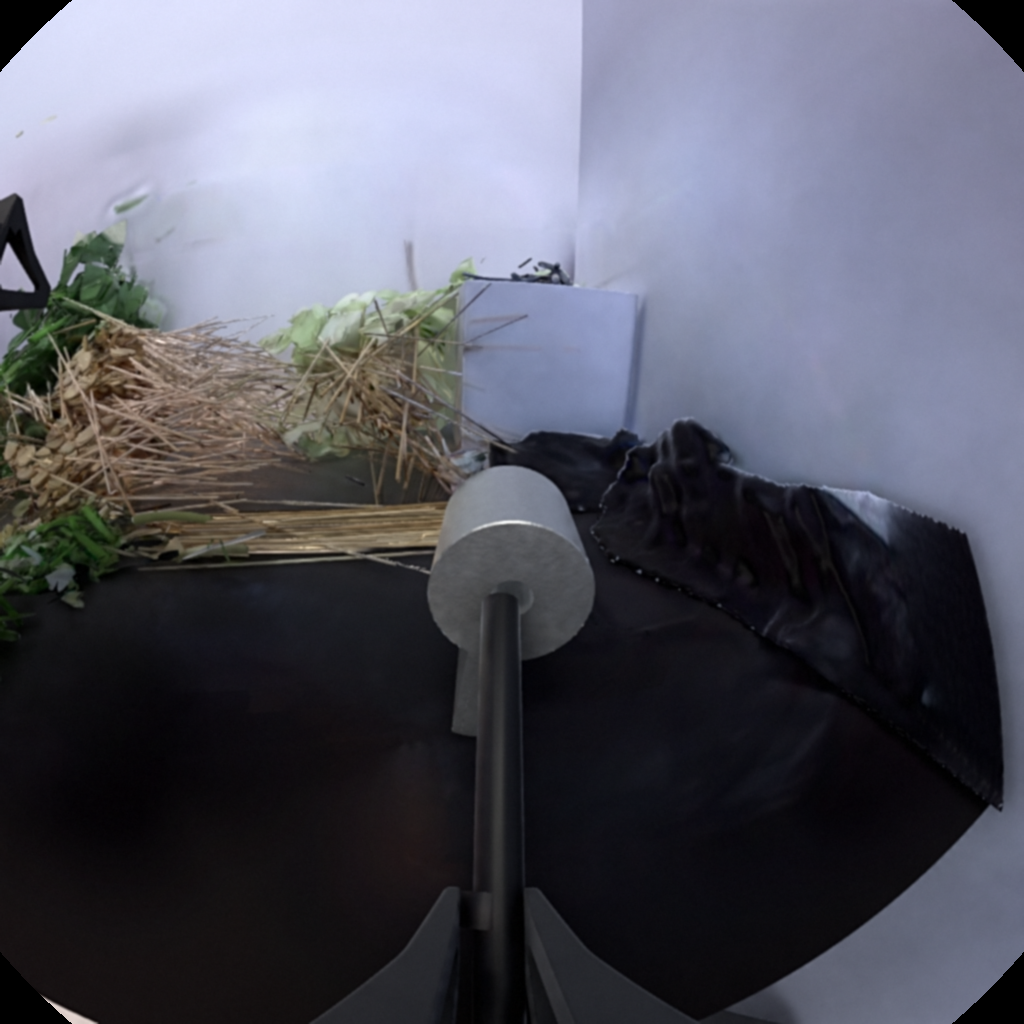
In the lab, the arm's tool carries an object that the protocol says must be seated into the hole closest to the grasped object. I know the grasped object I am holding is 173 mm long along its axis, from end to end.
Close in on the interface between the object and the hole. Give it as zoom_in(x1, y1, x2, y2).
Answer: zoom_in(380, 550, 580, 750)
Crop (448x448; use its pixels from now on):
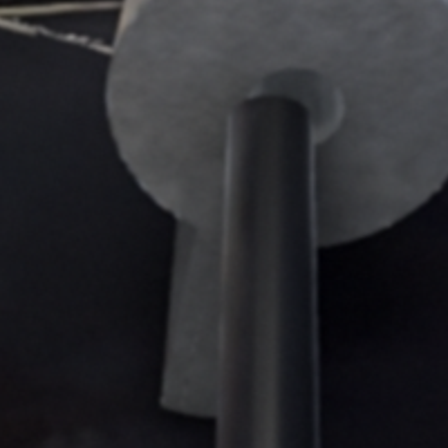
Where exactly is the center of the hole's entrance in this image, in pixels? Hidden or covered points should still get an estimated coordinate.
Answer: [295, 109]
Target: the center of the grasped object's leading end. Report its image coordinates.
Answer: [270, 119]
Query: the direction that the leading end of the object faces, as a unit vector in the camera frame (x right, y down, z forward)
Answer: [0.00, -0.68, 0.73]
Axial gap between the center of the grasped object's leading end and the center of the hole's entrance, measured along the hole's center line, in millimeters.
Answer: 2 mm
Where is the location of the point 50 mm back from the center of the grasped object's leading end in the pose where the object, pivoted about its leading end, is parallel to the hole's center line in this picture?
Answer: [277, 371]
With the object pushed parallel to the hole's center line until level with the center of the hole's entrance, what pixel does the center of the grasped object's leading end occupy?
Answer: [270, 110]
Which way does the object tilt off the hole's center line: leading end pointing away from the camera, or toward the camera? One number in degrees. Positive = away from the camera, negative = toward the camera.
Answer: -20
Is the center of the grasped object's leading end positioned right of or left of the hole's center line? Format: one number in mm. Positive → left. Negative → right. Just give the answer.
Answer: 4
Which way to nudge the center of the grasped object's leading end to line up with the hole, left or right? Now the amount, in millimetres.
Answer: right, 4 mm
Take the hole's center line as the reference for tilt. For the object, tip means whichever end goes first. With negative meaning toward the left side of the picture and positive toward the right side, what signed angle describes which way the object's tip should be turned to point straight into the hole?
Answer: -2°
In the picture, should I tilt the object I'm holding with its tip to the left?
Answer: Yes
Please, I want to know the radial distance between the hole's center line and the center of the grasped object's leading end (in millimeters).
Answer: 4 mm
